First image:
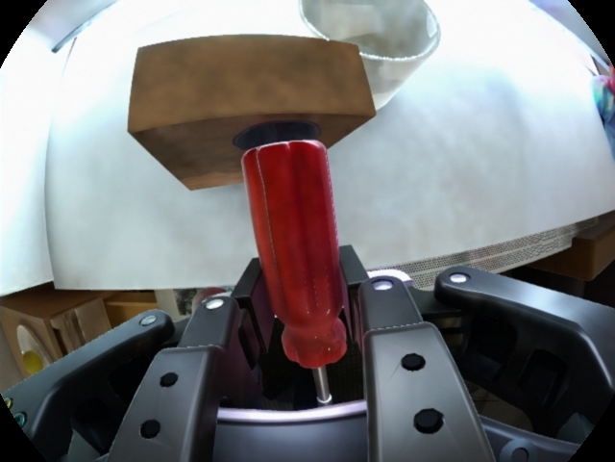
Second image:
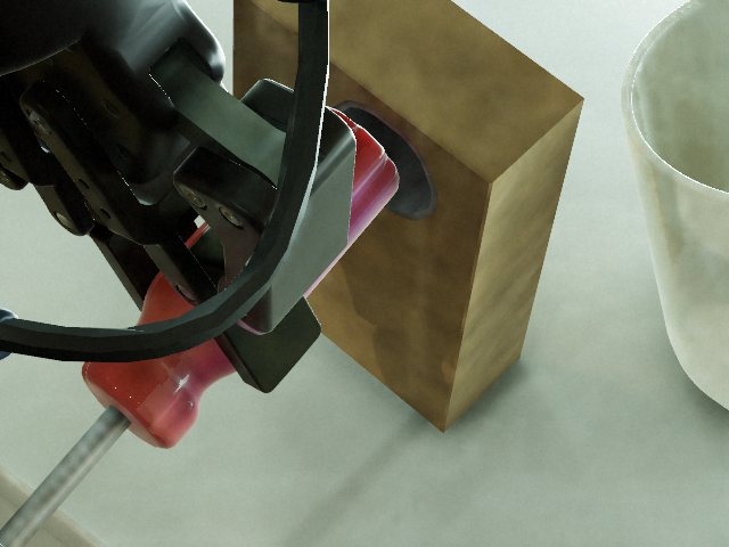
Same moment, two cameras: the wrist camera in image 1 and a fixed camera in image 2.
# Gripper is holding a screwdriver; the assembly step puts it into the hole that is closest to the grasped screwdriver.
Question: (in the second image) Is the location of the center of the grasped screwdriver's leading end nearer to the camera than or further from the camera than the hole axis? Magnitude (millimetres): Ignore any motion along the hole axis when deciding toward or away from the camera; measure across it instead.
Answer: 12.2 mm nearer
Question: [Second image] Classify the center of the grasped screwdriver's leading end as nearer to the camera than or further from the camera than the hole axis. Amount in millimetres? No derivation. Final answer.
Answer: 12.2 mm nearer
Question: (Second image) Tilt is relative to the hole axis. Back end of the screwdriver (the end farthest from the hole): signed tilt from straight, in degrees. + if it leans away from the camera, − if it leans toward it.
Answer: 8°
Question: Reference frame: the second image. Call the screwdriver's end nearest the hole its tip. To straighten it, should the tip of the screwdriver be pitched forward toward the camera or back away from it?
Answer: The tip should be pitched back away from the camera.
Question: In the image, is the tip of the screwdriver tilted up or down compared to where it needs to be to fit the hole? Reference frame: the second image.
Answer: up
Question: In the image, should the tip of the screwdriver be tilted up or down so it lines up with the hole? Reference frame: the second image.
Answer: down
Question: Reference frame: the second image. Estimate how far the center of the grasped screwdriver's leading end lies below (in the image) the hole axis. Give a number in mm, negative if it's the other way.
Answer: -7.4
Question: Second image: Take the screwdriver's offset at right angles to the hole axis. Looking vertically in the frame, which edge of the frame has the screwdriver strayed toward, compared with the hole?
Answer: The top edge
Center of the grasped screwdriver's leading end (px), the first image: (282, 144)
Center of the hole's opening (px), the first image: (277, 137)
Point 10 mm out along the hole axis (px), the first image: (280, 160)
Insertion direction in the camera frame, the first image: [-0.14, -0.99, -0.07]
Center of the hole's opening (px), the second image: (381, 161)
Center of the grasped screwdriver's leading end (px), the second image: (358, 141)
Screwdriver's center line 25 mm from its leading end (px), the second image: (292, 216)
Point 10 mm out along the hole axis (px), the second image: (354, 185)
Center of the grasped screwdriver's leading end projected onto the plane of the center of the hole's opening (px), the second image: (379, 123)
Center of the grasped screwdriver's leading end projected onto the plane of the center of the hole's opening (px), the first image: (279, 124)
